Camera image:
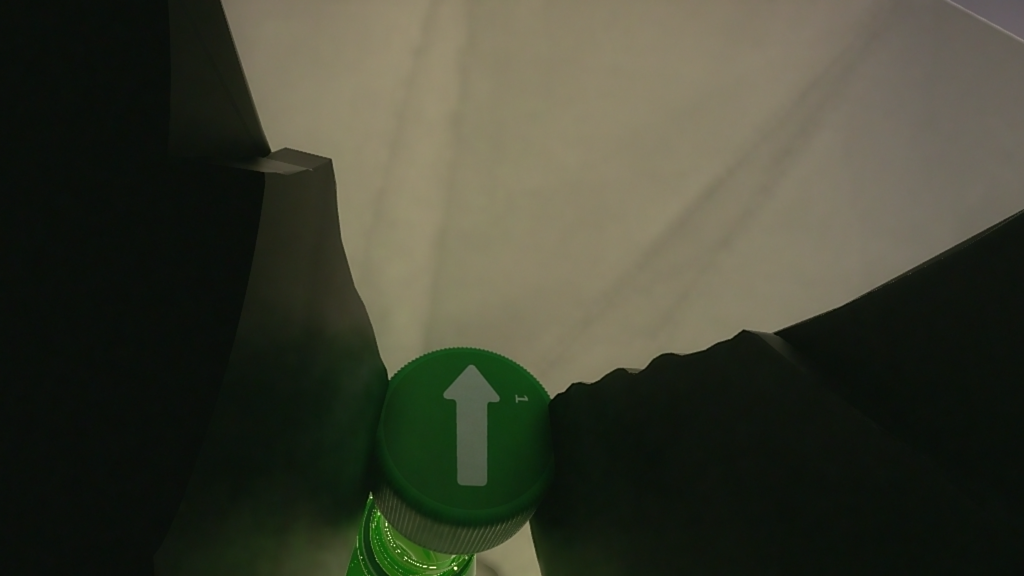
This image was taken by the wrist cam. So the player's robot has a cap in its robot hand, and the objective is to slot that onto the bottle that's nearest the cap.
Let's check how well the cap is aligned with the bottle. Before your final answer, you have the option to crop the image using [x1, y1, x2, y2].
[310, 186, 700, 576]
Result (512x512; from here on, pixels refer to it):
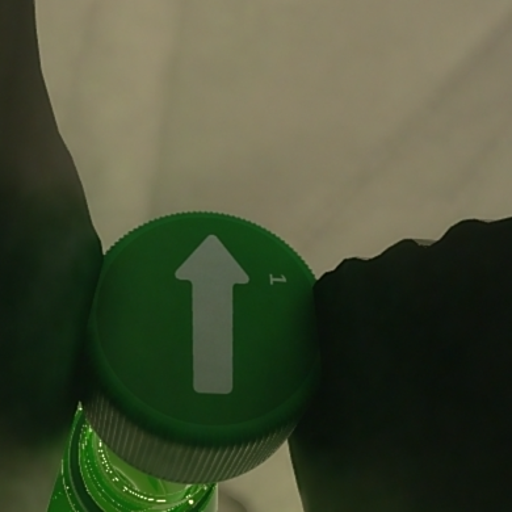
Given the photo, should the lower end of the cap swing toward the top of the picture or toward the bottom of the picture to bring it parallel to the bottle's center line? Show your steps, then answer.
Lower end at (196, 357)
10 mm back along its center line: (208, 319)
If it were straight, that would be at (219, 324)
The difference has a component of 3.8 px toward the top of the picture
At about 8.01 px/mm, that's 3.8 / 8.01 = 0.5 mm
Its back end leans asin(0.5 / 10) = 3° that way, so its lower end points toward the bottom of the picture
So: up
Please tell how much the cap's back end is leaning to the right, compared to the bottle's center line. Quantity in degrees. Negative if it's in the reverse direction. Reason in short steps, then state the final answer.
Lower end at (196, 357)
10 mm back along its center line: (208, 319)
If it were straight, that would be at (219, 324)
The difference has a component of 10.4 px to the left
At about 8.25 px/mm, that's 10.4 / 8.25 = 1.3 mm
Its back end leans asin(1.3 / 10) = 7° that way, so its lower end points to the right
So: -7
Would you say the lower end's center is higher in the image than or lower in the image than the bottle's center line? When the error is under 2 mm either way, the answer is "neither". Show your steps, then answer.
Lower end at (196, 357), bottle at (163, 429)
Gap along the axis ≈ 46.1 mm
Pushed straight on, it lands at (126, 455)
Its miss has a component of 30.2 px toward the bottom of the picture
Scale that way ≈ 5.87 px/mm
Offset = 30.2 / 5.87 = 5.1 mm
So: lower
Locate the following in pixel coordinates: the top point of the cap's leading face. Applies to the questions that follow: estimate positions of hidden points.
(203, 259)
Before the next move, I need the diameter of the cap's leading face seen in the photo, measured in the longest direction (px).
234 px
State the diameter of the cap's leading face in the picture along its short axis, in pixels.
225 px
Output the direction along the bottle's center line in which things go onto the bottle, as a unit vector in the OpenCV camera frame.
[-0.35, 0.63, 0.69]
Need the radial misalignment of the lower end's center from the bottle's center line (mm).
8.0 mm
